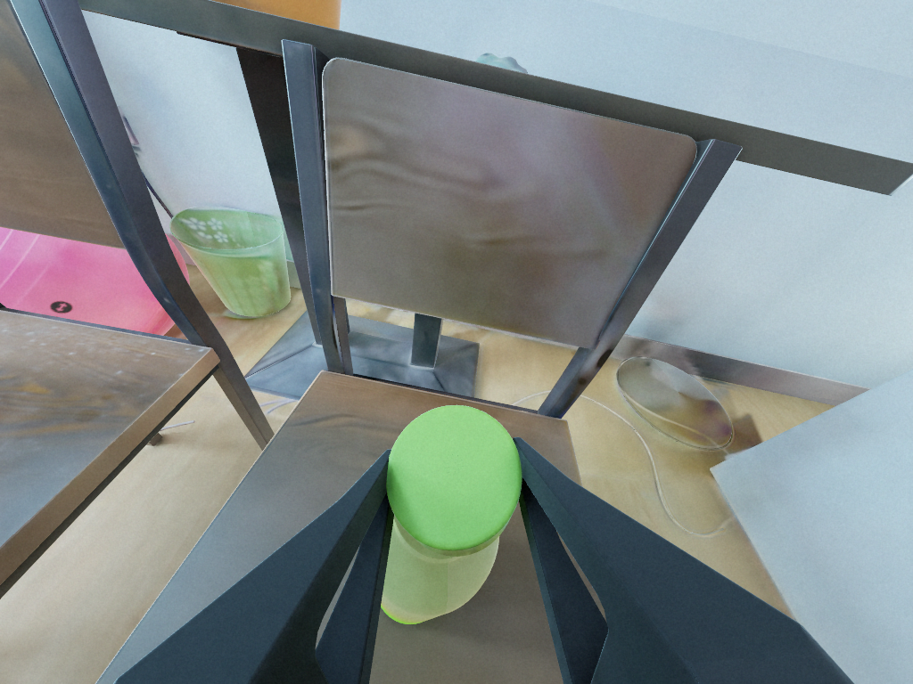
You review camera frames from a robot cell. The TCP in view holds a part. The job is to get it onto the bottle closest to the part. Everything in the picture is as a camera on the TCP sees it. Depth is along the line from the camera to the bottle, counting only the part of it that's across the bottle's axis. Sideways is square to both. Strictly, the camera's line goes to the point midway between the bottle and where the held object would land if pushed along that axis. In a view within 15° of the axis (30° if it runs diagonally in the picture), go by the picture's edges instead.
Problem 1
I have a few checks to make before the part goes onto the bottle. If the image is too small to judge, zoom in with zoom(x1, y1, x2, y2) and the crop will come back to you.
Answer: zoom(380, 420, 590, 630)
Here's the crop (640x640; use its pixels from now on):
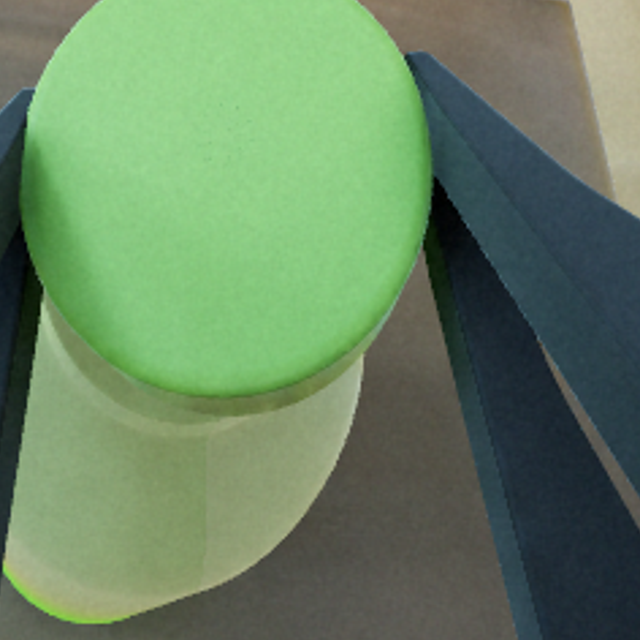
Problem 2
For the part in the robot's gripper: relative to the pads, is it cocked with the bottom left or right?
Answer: right
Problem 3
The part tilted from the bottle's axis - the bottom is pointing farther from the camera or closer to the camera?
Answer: farther
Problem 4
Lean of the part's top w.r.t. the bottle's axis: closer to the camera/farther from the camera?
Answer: closer
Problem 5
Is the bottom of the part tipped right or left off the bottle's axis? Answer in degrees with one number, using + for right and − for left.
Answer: 9.5
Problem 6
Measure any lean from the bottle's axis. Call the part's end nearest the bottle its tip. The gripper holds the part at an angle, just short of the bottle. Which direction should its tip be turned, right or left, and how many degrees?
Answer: Left, 9.5 degrees
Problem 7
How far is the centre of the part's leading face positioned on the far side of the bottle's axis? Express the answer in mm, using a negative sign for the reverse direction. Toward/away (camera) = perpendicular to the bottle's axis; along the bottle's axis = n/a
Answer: 5
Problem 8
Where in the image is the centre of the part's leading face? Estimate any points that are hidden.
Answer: [232, 189]
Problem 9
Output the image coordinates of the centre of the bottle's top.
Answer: [192, 231]
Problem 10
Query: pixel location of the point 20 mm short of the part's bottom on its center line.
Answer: [224, 140]
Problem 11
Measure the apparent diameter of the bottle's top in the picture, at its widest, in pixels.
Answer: 342 px
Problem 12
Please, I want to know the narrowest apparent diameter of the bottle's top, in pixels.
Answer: 301 px
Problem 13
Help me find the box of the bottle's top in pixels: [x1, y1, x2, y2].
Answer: [38, 83, 339, 425]
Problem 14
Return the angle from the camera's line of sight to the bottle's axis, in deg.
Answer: 18.1 deg
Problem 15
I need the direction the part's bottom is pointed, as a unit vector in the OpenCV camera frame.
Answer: [0.05, 0.68, 0.73]
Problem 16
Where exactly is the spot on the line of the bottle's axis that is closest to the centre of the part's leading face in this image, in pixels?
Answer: [198, 215]
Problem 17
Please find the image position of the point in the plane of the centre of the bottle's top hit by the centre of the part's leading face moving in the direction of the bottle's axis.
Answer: [225, 205]
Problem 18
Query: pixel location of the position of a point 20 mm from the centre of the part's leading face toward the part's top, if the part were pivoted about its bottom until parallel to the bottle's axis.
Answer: [260, 128]
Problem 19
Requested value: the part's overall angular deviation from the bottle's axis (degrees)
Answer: 12.9 deg
